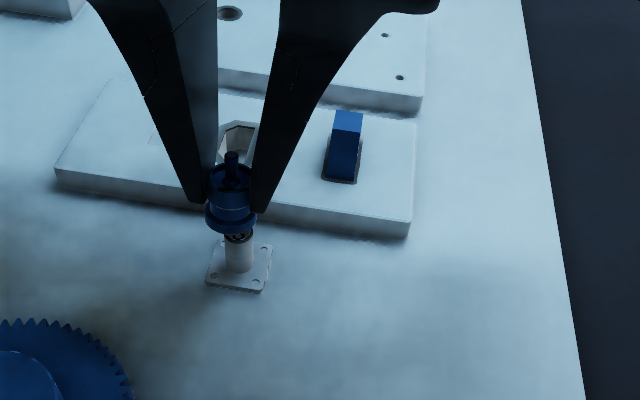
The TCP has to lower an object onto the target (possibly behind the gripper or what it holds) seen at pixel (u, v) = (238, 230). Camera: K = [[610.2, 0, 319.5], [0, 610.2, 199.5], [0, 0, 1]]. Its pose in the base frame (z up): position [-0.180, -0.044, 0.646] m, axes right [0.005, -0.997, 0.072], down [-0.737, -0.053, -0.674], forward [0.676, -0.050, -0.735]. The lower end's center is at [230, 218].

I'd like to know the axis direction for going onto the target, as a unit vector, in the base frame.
[0.00, 0.00, -1.00]
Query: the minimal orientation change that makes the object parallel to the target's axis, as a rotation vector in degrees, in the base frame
[-2, -8, 0]
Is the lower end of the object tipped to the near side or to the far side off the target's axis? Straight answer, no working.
near side
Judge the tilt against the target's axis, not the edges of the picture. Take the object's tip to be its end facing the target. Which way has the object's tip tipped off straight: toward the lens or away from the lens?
Toward the lens, by 7°.
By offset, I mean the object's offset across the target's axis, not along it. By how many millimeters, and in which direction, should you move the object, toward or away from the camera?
3.3 mm toward the camera
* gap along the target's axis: 1.9 mm
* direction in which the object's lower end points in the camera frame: [-0.10, 0.76, 0.64]
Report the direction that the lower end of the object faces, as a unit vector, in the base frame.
[-0.13, 0.03, -0.99]
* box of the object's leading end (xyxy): [204, 201, 256, 235]
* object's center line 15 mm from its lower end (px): [231, 176]
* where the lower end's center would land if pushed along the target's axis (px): [230, 222]
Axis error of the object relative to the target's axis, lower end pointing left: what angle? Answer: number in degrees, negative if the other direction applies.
+3
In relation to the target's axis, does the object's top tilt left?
no
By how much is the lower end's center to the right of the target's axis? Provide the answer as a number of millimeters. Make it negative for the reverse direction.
-2.0
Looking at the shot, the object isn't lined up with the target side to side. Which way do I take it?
Right
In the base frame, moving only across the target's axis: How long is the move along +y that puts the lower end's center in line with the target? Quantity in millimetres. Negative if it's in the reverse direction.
-2.4
